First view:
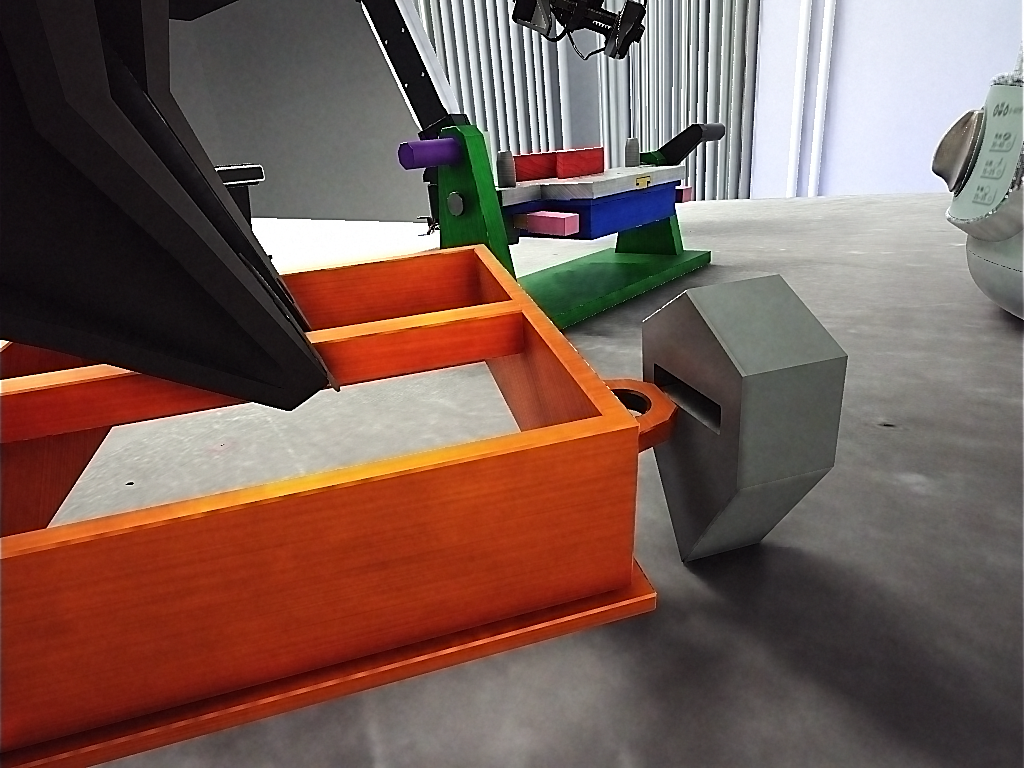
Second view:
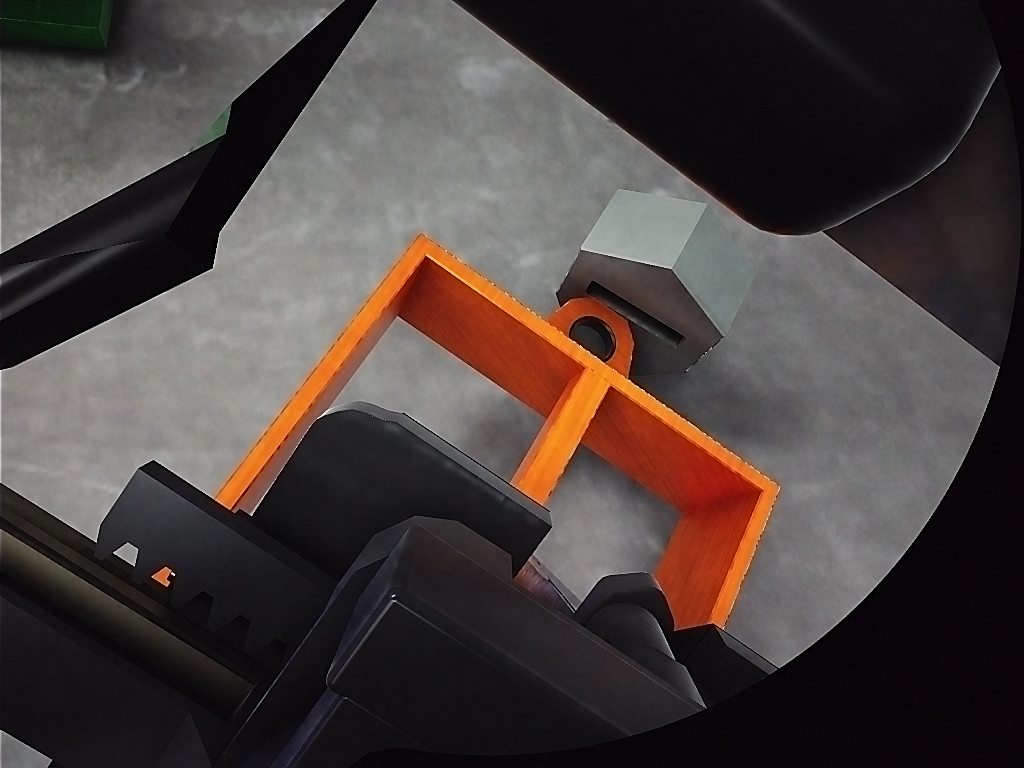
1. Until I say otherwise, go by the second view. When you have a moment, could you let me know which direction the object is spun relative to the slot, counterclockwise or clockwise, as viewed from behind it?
Clockwise

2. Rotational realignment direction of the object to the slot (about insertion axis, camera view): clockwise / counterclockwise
counterclockwise

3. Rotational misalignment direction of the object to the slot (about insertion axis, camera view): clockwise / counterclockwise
clockwise

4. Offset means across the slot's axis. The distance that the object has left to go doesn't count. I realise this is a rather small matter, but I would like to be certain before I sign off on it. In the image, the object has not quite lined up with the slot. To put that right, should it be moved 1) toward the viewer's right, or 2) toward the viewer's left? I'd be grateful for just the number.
1

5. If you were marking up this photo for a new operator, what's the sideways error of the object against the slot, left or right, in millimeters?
Left, 7 mm

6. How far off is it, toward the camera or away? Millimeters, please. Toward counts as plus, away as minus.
-4 mm

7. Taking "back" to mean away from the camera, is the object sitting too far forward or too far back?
too far back
